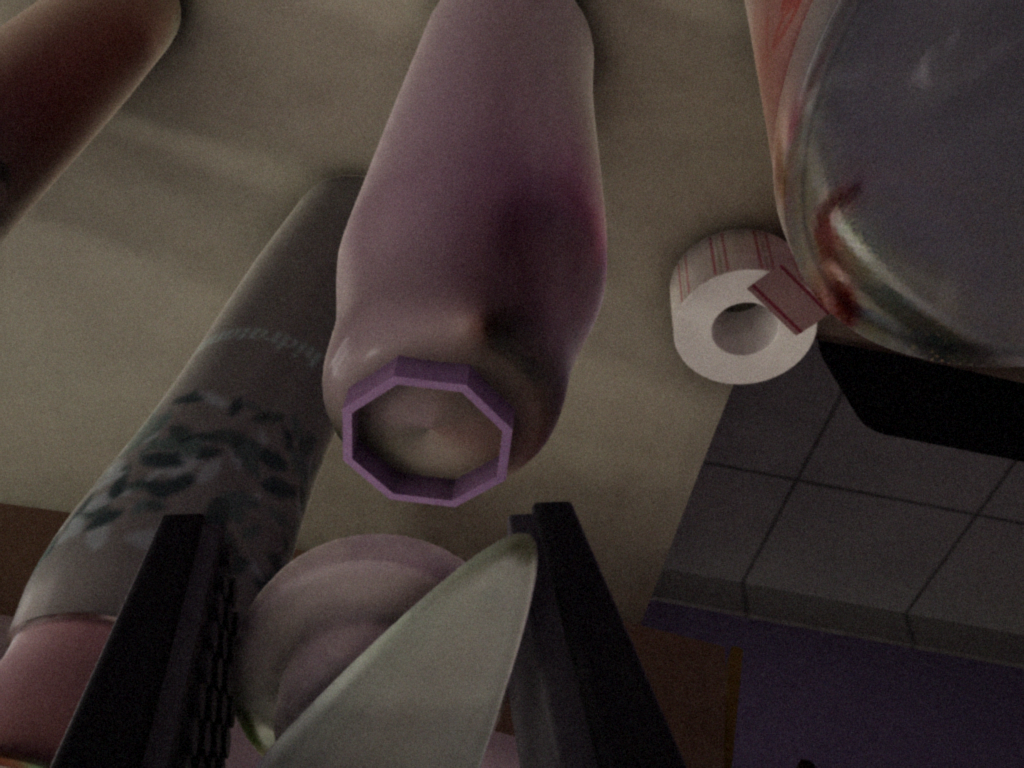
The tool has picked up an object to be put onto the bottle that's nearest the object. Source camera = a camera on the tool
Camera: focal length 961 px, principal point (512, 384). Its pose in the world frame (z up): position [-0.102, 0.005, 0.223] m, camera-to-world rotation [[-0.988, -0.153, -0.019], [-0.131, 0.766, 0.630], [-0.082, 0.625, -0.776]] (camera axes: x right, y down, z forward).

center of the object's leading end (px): (379, 649)
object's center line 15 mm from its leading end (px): (372, 729)
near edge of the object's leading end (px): (401, 529)
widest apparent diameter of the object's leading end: 266 px
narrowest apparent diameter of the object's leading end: 231 px
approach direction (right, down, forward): [0.08, -0.62, 0.78]
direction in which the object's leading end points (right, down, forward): [-0.09, -0.29, 0.95]
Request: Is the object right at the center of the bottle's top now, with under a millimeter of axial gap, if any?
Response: no
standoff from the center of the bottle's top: 35.5 mm
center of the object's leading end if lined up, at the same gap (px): (380, 650)
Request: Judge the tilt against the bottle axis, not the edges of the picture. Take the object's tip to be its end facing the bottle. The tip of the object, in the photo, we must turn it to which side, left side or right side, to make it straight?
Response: right
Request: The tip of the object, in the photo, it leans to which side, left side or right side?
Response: left
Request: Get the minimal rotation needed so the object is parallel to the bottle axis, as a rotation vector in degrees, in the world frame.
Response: [-23, 7, 0]
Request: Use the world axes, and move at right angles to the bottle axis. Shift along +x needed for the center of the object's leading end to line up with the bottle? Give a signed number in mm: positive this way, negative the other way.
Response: -0.2
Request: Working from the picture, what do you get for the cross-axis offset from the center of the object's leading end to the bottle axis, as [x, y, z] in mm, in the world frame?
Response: [-0.2, 0.2, 0.0]
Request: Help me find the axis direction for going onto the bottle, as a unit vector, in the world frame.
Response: [0.00, 0.00, -1.00]
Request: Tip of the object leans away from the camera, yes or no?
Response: Yes
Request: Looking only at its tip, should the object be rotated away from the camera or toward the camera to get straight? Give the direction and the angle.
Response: Toward the camera, 24°
